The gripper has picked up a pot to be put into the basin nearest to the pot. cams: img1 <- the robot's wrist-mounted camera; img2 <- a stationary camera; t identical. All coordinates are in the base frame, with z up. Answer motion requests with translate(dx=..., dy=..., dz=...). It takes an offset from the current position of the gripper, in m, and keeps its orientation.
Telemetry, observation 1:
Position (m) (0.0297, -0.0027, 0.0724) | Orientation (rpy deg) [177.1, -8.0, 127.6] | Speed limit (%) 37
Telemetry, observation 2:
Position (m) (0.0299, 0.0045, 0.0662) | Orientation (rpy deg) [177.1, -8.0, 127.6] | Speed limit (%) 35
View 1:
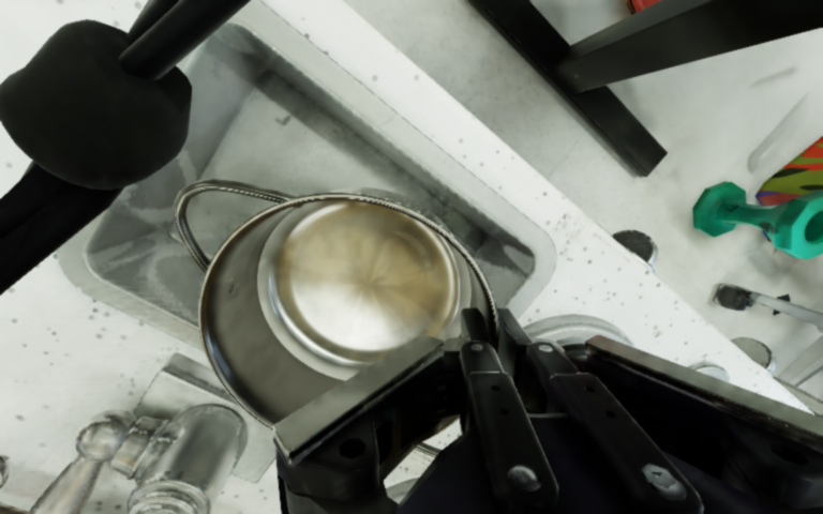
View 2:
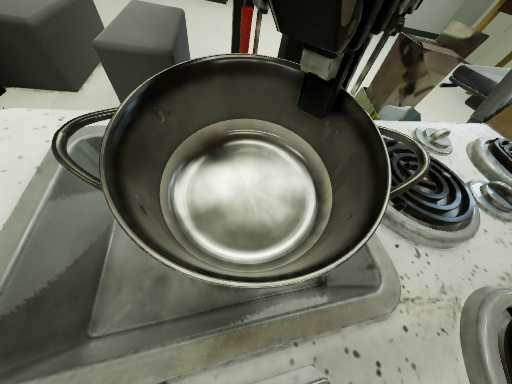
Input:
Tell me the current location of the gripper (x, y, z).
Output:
(0.0299, 0.0045, 0.0662)
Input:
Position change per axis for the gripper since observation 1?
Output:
(0.0002, 0.0072, -0.0062)
